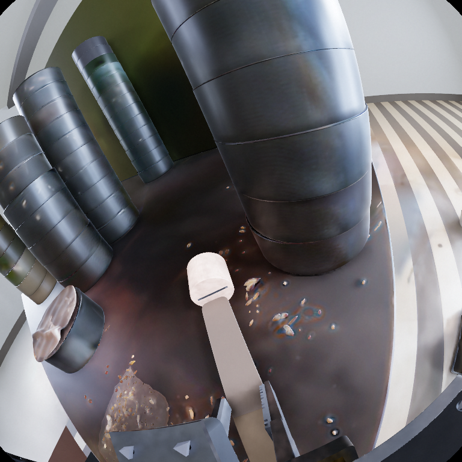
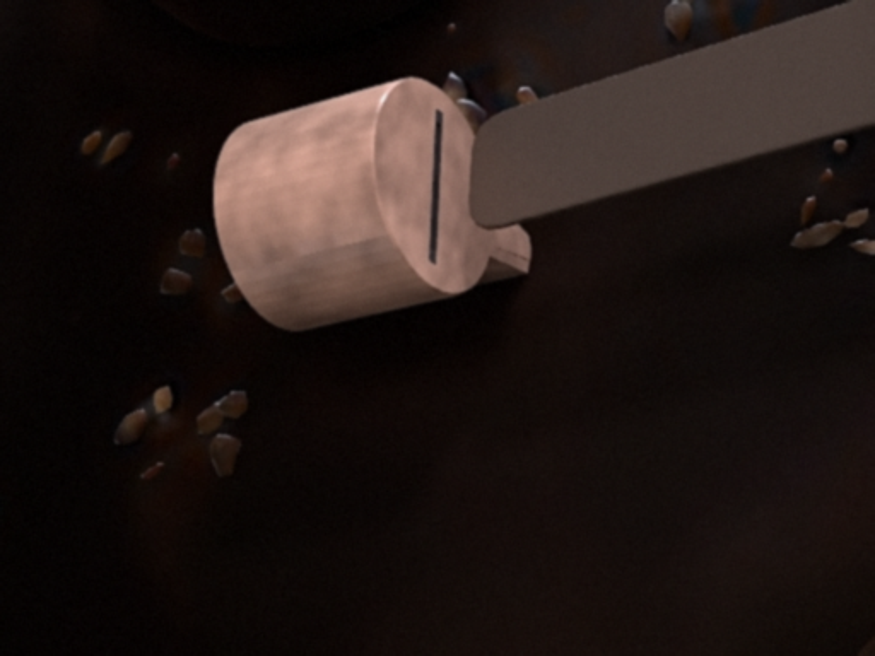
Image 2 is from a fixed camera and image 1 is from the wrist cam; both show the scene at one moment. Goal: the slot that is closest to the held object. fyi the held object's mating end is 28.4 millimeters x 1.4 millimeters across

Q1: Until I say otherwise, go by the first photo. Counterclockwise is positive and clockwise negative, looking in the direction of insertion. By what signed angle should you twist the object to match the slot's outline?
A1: +6°
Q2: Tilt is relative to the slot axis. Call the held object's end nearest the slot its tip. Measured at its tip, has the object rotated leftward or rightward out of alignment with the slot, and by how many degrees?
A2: Leftward, 3°
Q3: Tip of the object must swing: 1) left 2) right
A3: 2
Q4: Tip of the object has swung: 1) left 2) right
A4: 1
